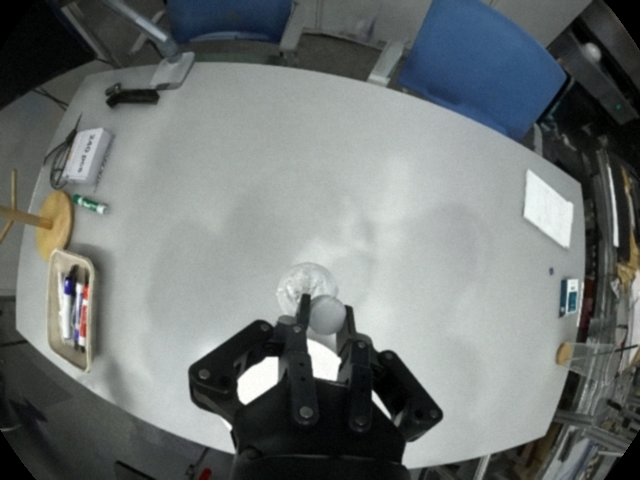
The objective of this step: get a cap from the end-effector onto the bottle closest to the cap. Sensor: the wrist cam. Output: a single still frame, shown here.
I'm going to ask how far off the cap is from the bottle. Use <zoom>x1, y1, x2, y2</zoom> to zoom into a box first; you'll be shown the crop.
<zoom>280, 260, 380, 360</zoom>
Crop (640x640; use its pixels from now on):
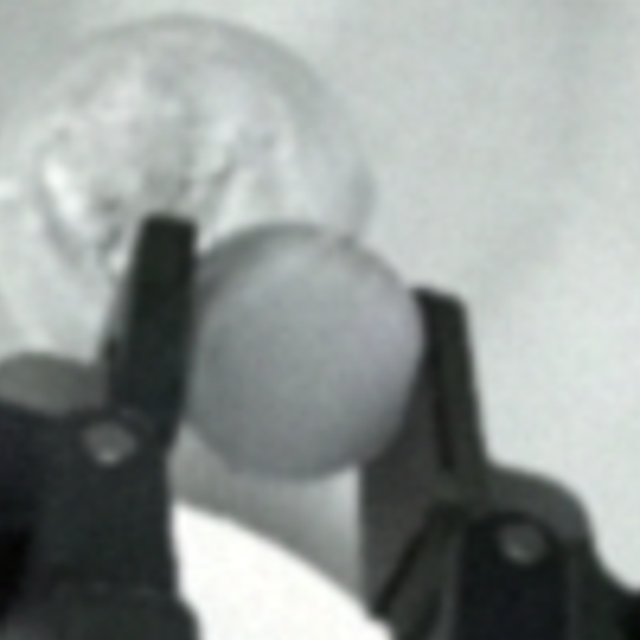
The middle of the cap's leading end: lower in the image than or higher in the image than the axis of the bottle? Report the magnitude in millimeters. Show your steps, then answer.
Leading end at [282, 342], bottle at [192, 246]
Gap along the axis ≈ 7.4 mm
Pushed straight on, it lands at [276, 333]
Its miss has a component of 87.8 px toward the bottom of the picture
Scale that way ≈ 8.04 px/mm
Offset = 87.8 / 8.04 = 10.9 mm
So: 10.9 mm lower
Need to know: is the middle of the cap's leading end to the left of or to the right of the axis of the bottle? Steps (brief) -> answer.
Leading end at [282, 342], bottle at [192, 246]
Gap along the axis ≈ 7.4 mm
Pushed straight on, it lands at [276, 333]
Its miss has a component of 84.5 px to the right
Scale that way ≈ 8.17 px/mm
Offset = 84.5 / 8.17 = 10.3 mm
So: right
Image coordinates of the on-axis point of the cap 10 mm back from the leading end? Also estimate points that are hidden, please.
[295, 356]
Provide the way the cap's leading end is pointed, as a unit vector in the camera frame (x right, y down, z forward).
[-0.13, 0.12, 0.98]
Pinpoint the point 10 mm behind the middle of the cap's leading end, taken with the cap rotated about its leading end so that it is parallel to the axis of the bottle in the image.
[289, 355]
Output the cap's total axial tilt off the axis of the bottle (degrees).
4
